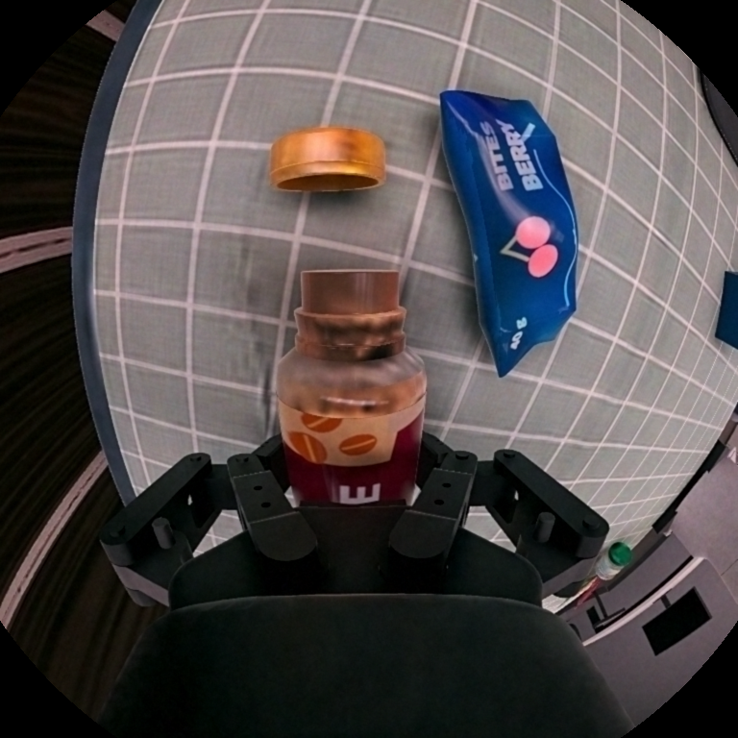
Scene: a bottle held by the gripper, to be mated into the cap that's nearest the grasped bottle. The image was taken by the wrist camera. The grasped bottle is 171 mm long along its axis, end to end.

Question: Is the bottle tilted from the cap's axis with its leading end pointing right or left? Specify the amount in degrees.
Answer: right, 1 deg

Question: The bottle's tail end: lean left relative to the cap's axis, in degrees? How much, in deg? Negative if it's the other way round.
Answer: 1

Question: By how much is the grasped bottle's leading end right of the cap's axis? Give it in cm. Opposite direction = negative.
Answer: 0.69

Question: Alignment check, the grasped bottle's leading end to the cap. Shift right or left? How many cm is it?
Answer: left, 0.69 cm

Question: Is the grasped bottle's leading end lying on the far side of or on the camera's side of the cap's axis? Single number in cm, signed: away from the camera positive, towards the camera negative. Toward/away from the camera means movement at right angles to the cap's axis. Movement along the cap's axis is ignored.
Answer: -0.22

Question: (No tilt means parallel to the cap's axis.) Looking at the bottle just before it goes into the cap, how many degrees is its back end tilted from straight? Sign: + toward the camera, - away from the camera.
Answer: +5°

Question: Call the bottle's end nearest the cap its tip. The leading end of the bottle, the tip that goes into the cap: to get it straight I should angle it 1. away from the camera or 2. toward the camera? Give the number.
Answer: 2

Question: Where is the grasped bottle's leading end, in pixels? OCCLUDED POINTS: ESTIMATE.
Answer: (350, 270)

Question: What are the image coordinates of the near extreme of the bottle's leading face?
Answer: (352, 271)

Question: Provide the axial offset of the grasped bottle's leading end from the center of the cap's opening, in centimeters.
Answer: 3.00 cm

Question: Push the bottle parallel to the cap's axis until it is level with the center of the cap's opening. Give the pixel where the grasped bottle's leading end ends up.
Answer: (349, 182)
